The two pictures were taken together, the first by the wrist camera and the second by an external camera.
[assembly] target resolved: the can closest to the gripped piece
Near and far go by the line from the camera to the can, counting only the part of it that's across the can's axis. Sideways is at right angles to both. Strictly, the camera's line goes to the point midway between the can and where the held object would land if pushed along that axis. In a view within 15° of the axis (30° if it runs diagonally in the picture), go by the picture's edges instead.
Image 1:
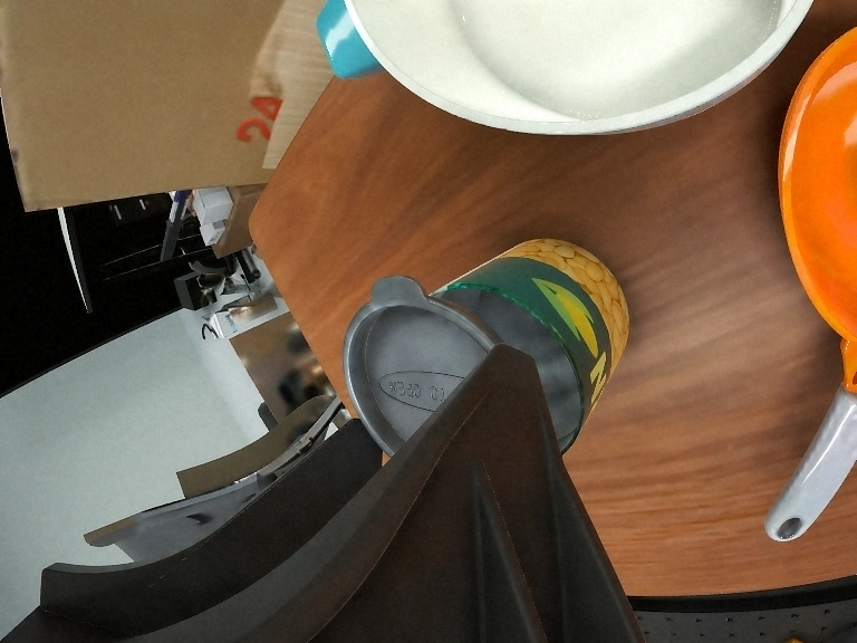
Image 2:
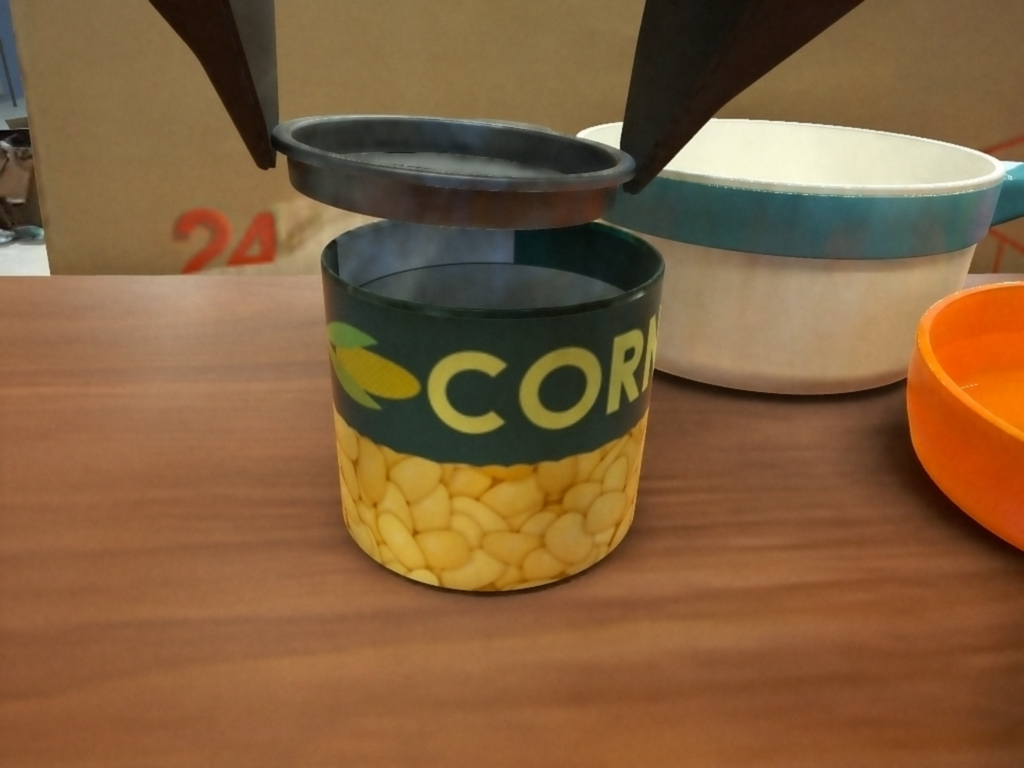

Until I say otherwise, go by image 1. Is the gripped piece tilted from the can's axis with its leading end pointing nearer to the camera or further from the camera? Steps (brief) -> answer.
If it were straight, the gripped piece would be seen about 51° from end-on
It's seen about 47° from end-on
Its rear end leans 51 - 47 = 4° nearer to the camera, so its leading end points further from the camera
So: Further

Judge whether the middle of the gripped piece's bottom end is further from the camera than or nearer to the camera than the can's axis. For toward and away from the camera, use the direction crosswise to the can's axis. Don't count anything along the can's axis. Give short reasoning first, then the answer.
Image 1: leading end at [440, 391], can at [484, 385]
Image 2: leading end at [455, 188], can at [493, 250]
Let g be the gap along the axis, d the offset away from image 1's camera, and s the offset downward in image 1
s ≈ -7.2 mm
In image 1 it looks 10.9 mm out along the axis: 0.72 g + 0.7 d + 0.03 s = 10.9
In image 2 it looks 11.4 mm out along the axis: 0.96 g - 0.1 d - 0.26 s = 11.4
Solving: g = 10.5 mm, d = 5.1 mm
So: Further
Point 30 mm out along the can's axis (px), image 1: [422, 441]
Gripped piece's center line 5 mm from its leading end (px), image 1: [431, 399]
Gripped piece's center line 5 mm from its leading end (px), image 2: [457, 160]
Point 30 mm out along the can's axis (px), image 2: [496, 78]
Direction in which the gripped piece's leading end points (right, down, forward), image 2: [-0.09, 0.90, 0.43]
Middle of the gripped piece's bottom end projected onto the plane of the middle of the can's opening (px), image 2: [456, 242]
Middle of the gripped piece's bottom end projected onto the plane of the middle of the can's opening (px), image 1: [460, 375]

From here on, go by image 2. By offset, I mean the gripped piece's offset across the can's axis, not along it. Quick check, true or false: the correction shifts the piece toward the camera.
True

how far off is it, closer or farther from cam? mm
farther, 5.2 mm

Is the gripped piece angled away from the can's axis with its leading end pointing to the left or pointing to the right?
Left
